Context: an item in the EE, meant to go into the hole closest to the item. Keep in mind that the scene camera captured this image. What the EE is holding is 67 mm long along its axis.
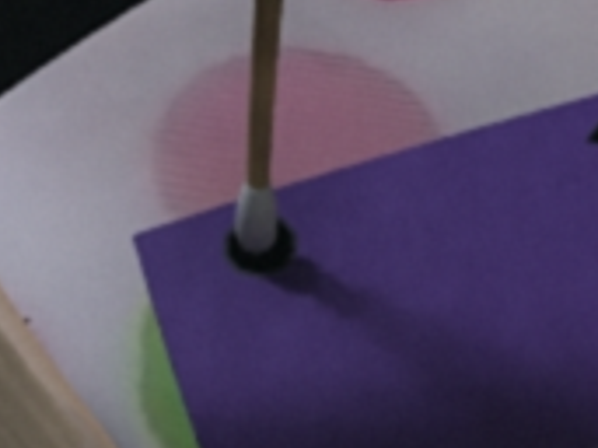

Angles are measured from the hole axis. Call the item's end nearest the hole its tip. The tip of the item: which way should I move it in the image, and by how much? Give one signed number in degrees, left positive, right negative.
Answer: -7°
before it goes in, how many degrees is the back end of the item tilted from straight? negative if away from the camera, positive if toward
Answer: -3°
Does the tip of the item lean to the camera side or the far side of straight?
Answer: It leans to the camera side, by 3°.
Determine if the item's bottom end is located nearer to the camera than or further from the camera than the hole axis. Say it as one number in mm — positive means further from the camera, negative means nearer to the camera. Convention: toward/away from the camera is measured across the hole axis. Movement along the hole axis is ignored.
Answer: -0.6
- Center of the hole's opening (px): [260, 244]
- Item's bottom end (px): [255, 247]
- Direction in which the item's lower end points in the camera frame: [-0.22, 0.62, 0.75]
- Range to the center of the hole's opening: 8.3 cm
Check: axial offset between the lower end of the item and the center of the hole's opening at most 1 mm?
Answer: Yes
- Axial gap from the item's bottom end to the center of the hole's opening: 0.5 mm
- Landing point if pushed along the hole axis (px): [256, 250]
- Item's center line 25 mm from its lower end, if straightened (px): [226, 57]
